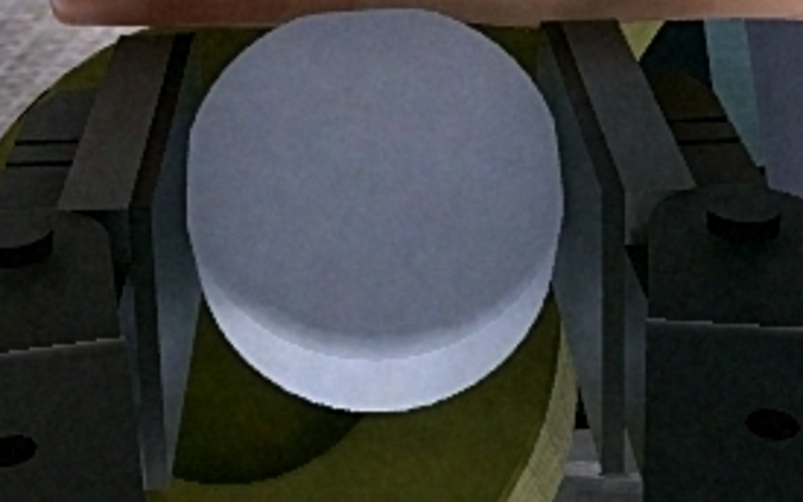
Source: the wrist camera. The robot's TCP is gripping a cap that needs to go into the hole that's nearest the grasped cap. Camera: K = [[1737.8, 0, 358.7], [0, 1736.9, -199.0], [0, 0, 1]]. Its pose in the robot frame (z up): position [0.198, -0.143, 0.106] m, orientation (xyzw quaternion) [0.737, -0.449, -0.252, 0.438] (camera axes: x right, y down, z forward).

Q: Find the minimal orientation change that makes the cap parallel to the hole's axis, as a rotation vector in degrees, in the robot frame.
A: [5, -7, 8]
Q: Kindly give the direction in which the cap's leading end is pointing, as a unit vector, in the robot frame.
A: [-0.87, -0.48, 0.14]
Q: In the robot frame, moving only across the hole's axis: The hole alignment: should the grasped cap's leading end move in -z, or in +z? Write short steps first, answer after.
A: Move right ≈ -15.7 mm, along [0.60, -0.80, 0.02]
Move down in the image ≈ 2.2 mm, along [-0.01, 0.02, 1.00]
z: -15.7 × 0.02 + 2.2 × 1.0 = 1.9 mm
Final answer: +z
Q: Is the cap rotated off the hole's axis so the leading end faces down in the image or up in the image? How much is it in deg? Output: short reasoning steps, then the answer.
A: Leading end at (375, 237)
10 mm back along its center line: (374, 189)
If it were straight, that would be at (358, 206)
The difference has a component of 16.8 px up in the image
At about 11.65 px/mm, that's 16.8 / 11.65 = 1.4 mm
Its rear end leans asin(1.4 / 10) = 8° that way, so its leading end points down in the image
Final answer: Down, 8 degrees
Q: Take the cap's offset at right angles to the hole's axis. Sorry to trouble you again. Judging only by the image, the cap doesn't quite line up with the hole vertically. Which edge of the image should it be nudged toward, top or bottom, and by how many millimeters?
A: Bottom, 2.2 mm
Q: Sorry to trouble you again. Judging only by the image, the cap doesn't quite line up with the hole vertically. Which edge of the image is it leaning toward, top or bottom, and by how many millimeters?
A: Top, 2.2 mm
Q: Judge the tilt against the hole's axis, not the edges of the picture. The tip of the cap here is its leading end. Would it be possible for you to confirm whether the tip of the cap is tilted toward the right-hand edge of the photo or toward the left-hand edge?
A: It is tilted toward the left-hand edge.
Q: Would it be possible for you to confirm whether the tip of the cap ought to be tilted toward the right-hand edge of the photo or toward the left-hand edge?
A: It ought to be tilted toward the right-hand edge.
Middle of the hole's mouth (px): (234, 303)
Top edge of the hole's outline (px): (240, 139)
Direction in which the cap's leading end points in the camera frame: [0.02, 0.61, 0.79]
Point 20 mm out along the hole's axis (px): (185, 250)
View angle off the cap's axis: 23 degrees
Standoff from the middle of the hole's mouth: 13.6 mm
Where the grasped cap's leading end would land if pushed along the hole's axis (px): (395, 274)
